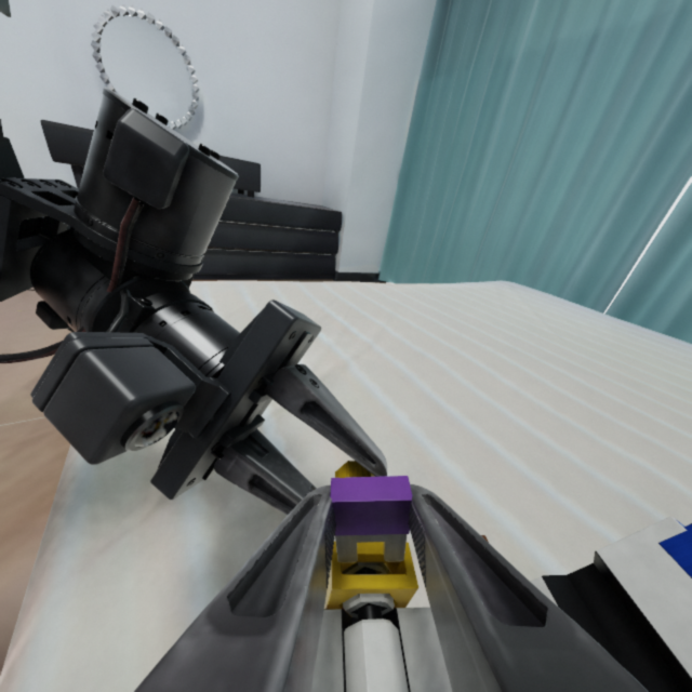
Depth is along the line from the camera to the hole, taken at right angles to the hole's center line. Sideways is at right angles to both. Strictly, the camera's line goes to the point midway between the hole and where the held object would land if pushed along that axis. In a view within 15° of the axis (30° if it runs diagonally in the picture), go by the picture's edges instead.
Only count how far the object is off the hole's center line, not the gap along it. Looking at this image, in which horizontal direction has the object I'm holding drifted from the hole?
To the left.
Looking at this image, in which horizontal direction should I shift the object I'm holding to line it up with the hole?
To the right.
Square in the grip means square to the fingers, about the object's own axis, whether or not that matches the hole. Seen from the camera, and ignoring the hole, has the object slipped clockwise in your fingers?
No
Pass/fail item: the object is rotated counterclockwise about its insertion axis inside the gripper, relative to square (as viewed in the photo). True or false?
True
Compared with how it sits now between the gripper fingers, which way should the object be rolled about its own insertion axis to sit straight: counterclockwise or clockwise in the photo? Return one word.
clockwise
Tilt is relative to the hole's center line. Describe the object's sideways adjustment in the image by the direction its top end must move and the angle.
Right, 10°
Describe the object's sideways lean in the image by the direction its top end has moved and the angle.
Left, 10°
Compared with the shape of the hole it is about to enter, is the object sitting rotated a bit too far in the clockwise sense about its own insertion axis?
Yes
